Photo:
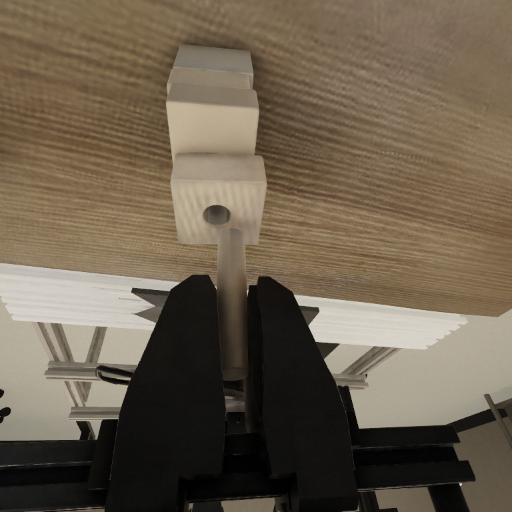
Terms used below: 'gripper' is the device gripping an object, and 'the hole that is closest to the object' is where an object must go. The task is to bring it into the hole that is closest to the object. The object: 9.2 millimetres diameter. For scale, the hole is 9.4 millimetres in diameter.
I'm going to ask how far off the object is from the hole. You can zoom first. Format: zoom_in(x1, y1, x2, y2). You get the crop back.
zoom_in(150, 170, 320, 340)
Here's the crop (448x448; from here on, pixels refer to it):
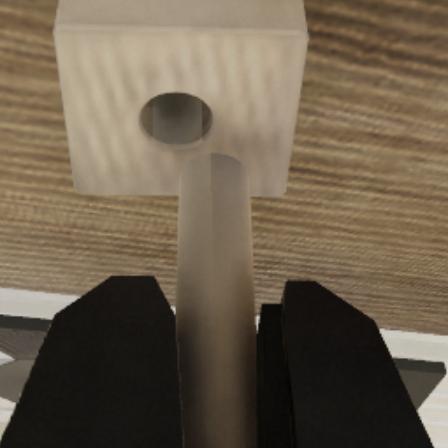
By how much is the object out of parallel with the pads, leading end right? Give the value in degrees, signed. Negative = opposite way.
0
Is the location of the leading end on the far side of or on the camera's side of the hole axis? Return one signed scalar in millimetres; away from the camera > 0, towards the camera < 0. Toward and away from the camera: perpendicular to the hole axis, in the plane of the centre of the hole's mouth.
4.7
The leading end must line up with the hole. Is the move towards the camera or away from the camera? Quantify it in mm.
4.7 mm towards
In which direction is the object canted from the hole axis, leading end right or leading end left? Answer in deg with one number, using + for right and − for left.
0
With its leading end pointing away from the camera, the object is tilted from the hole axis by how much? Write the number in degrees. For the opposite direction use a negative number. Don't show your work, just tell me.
-1
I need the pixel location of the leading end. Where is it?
[214, 176]
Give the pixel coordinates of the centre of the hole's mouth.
[176, 123]
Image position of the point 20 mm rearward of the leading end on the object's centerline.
[215, 300]
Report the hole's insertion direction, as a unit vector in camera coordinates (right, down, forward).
[-0.06, -0.75, 0.65]
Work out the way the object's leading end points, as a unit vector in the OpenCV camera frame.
[-0.06, -0.76, 0.65]
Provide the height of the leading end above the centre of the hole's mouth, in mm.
5.1
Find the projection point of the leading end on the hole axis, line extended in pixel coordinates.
[176, 150]
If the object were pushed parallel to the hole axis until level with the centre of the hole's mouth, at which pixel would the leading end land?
[213, 149]
